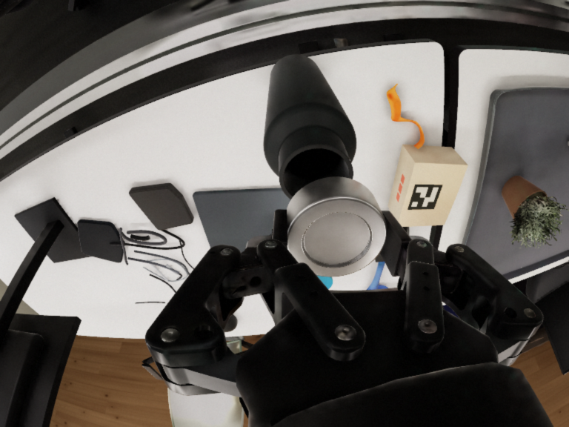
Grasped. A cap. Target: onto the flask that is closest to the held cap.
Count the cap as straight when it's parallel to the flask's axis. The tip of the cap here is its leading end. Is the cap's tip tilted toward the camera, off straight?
No.
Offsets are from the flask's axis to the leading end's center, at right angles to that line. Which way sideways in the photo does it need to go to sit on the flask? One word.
left
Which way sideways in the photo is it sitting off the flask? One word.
right
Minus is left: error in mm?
5 mm
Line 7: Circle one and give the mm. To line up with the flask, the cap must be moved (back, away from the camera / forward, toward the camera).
Forward, toward the camera, 12 mm
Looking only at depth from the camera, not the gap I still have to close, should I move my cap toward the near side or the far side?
Toward the near side.
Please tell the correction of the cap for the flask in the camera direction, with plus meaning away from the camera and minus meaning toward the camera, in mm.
-12 mm
